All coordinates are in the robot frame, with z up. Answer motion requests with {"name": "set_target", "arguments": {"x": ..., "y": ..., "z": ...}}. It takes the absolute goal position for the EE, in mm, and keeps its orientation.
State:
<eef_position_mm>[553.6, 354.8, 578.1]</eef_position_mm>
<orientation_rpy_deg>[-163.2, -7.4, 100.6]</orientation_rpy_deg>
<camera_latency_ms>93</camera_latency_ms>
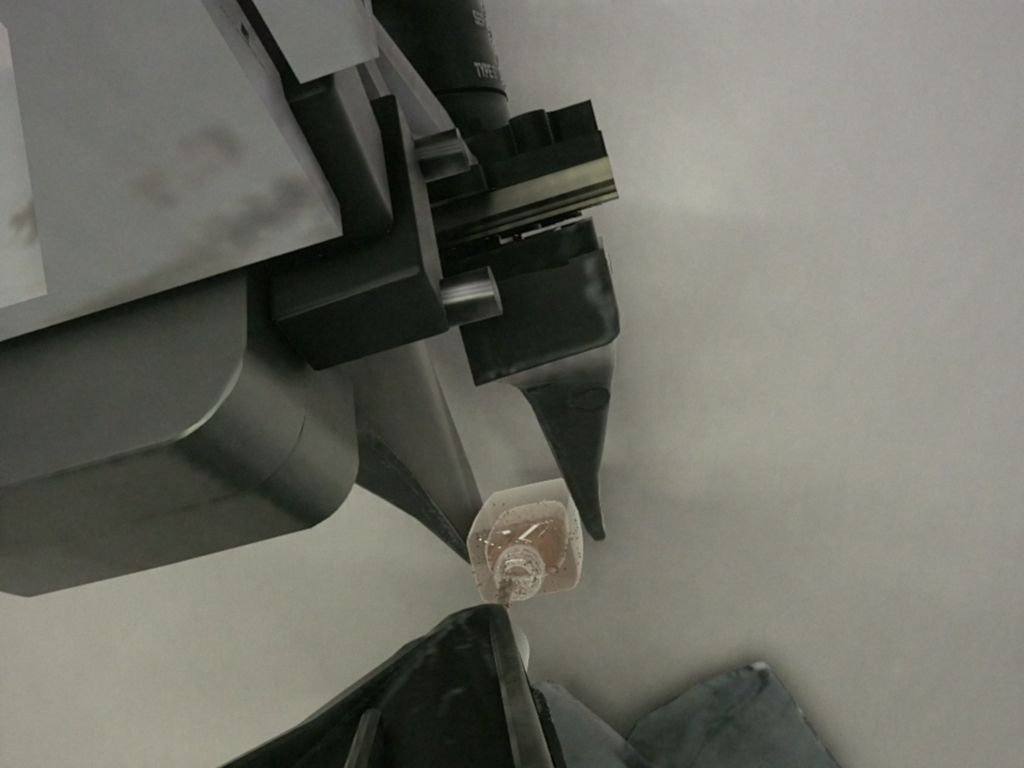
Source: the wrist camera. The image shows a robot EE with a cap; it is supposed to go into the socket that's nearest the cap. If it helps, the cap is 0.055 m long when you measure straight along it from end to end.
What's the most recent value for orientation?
[-163.2, -7.4, 100.6]

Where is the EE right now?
[553.6, 354.8, 578.1]
